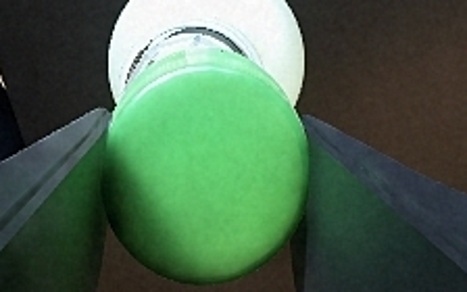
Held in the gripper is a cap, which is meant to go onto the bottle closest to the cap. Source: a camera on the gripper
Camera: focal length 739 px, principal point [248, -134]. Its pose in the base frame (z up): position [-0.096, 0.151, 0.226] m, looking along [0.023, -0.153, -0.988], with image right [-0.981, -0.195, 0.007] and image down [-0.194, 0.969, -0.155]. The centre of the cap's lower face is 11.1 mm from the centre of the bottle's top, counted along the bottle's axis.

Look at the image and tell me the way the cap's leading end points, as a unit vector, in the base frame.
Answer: [0.08, 0.01, -1.00]
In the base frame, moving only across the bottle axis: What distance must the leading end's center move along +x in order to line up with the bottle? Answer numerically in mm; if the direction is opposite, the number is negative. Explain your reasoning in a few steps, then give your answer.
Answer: Move right ≈ -3.5 mm, along [-0.98, -0.20, 0.00]
Move toward the bottom of the picture ≈ -2.8 mm, along [-0.20, 0.98, 0.00]
x: -3.5 × -0.98 + -2.8 × -0.2 = 4.0 mm
Final answer: 4.0
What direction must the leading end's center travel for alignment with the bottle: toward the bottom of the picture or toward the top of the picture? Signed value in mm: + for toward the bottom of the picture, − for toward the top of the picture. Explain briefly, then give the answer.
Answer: Leading end at [203, 142], bottle at [184, 107]
Gap along the axis ≈ 11.1 mm
Pushed straight on, it lands at [206, 126]
Its miss has a component of 19.0 px toward the bottom of the picture
Scale that way ≈ 6.8 px/mm
Offset = 19.0 / 6.8 = 2.8 mm
Final answer: -2.8
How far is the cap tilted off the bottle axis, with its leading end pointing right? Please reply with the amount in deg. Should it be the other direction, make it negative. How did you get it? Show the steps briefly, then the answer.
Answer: Leading end at [203, 142]
10 mm back along its center line: [205, 159]
If it were straight, that would be at [198, 159]
The difference has a component of 6.6 px right
At about 8.04 px/mm, that's 6.6 / 8.04 = 0.8 mm
Its back end leans asin(0.8 / 10) = 5° that way, so its leading end points left
Final answer: -5
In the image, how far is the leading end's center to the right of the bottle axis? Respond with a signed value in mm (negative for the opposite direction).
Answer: 3.5
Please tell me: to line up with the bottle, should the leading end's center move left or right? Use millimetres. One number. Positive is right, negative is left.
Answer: -3.5
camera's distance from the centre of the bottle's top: 11.9 cm
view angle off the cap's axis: 12°
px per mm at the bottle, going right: 6.5
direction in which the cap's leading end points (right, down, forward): [-0.09, 0.15, 0.99]
